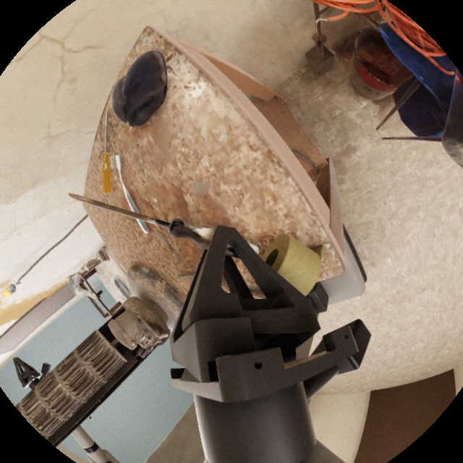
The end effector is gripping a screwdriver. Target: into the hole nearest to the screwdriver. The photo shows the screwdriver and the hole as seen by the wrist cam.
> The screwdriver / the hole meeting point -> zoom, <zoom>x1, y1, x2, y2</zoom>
<zoom>170, 160, 300, 290</zoom>
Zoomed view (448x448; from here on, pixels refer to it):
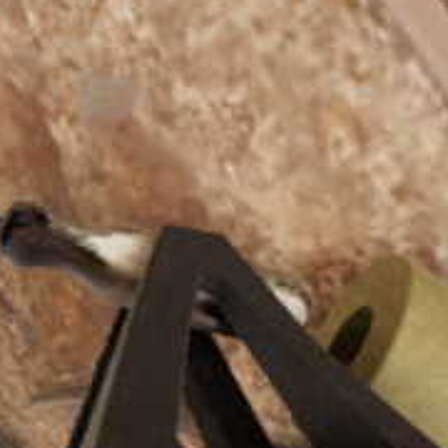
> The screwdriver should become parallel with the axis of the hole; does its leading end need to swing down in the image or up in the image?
down
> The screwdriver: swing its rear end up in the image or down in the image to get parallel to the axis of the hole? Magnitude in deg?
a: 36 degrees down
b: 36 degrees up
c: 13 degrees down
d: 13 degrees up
d
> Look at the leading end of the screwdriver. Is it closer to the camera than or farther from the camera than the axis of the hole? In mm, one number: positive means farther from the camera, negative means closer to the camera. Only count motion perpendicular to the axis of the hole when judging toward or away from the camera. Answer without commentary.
+4
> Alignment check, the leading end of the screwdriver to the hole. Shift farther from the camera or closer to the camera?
closer
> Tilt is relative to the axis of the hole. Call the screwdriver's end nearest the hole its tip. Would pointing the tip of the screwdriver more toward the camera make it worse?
No
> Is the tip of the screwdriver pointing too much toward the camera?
No
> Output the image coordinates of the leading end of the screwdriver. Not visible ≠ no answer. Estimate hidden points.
(301, 315)
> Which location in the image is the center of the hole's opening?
(346, 342)
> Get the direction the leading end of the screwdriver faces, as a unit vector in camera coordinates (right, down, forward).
[0.93, 0.28, 0.25]
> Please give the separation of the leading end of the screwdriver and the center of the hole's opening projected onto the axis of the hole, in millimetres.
11
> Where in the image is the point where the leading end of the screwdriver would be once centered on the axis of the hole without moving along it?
(305, 318)
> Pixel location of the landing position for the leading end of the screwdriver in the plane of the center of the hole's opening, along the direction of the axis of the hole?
(341, 339)
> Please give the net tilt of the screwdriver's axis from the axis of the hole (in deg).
16
